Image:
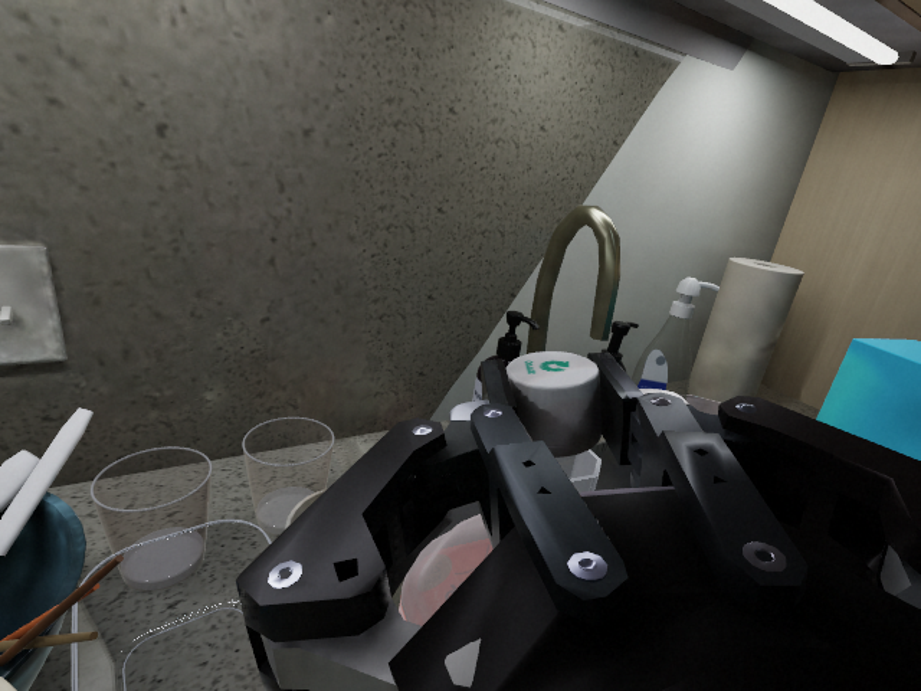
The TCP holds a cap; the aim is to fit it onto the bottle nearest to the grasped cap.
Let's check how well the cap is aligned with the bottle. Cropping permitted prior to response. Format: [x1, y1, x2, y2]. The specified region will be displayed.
[450, 330, 650, 530]
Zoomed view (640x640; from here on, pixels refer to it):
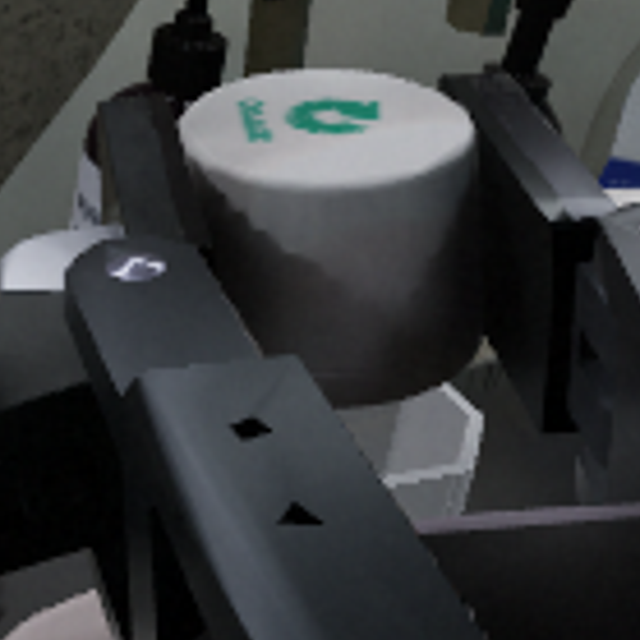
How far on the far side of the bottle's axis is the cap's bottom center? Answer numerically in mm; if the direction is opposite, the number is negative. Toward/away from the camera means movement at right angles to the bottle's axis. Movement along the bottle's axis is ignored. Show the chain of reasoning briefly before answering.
Bottom at (323, 322), bottle at (357, 404)
Gap along the axis ≈ 6.7 mm
Pushed straight on, it lands at (311, 376)
Its miss has a component of 15.2 px to the far side
Scale that way ≈ 4.94 px/mm
Offset = 15.2 / 4.94 = 3.1 mm
Answer: 3.1
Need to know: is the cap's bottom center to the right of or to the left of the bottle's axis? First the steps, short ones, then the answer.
Bottom at (323, 322), bottle at (357, 404)
Gap along the axis ≈ 6.7 mm
Pushed straight on, it lands at (311, 376)
Its miss has a component of 52.1 px left
Scale that way ≈ 9.69 px/mm
Offset = 52.1 / 9.69 = 5.4 mm
Answer: left
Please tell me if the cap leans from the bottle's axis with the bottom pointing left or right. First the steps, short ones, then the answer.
Bottom at (323, 322)
20 mm back along its center line: (324, 151)
If it were straight, that would be at (362, 152)
The difference has a component of 36.9 px left
At about 10.09 px/mm, that's 36.9 / 10.09 = 3.7 mm
Its top leans asin(3.7 / 20) = 11° that way, so its bottom points right
Answer: right
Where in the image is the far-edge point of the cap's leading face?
(341, 249)
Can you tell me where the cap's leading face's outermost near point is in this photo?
(301, 410)
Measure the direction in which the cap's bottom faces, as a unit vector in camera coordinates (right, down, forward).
[0.06, 0.93, 0.36]
